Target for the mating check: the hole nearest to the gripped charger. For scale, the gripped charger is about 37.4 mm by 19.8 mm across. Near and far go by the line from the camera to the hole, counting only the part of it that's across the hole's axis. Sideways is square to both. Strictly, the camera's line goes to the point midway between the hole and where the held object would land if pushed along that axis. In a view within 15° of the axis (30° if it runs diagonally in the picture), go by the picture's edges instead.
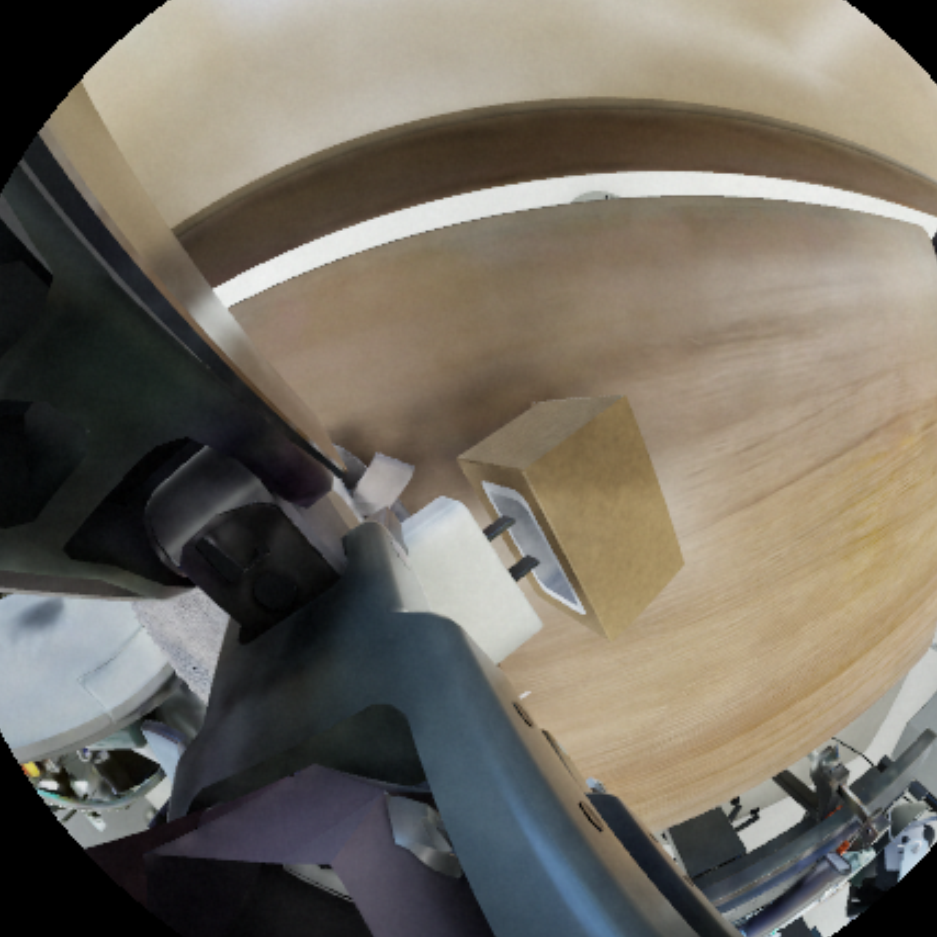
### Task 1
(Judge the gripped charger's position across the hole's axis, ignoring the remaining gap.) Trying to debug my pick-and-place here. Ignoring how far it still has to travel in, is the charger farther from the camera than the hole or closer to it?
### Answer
Closer
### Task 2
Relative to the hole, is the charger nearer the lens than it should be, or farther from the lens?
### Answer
Nearer
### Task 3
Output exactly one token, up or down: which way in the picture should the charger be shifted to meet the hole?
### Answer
down
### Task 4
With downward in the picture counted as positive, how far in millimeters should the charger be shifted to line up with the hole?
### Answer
+4.4 mm
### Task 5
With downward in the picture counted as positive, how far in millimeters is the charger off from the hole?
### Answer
-4.4 mm
